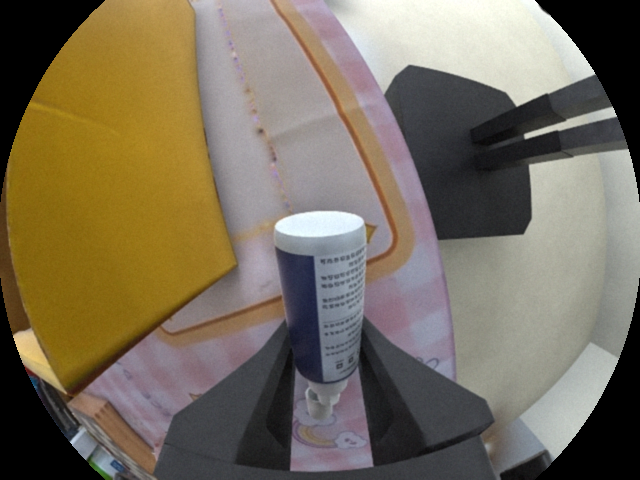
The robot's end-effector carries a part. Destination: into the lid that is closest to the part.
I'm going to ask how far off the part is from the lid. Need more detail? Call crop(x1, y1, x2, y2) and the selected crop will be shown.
crop(270, 320, 390, 440)
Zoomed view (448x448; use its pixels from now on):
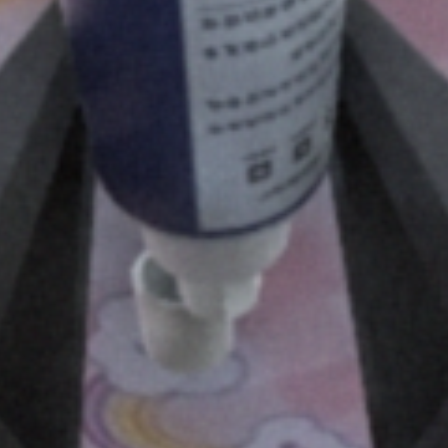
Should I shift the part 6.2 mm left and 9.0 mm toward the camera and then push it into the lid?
Not yet. That move goes the wrong way. Swing the part's rear end 13.9° away from the camera, pivoting on its leading end. Move the part 6.2 mm left and 9.0 mm away from the camera. Then push it straight in.
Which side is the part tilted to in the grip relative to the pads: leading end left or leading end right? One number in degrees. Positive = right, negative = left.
0.4
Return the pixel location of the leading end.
[219, 288]
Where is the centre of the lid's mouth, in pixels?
[183, 271]
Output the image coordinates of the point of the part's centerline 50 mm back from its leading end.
[210, 108]
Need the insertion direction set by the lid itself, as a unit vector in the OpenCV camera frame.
[0.05, 0.99, 0.13]
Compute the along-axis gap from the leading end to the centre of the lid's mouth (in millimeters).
4.7 mm
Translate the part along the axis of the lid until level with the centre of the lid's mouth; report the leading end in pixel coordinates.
[220, 305]
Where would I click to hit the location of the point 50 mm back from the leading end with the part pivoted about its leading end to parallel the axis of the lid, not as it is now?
[210, 51]
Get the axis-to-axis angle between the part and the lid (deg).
13.9°
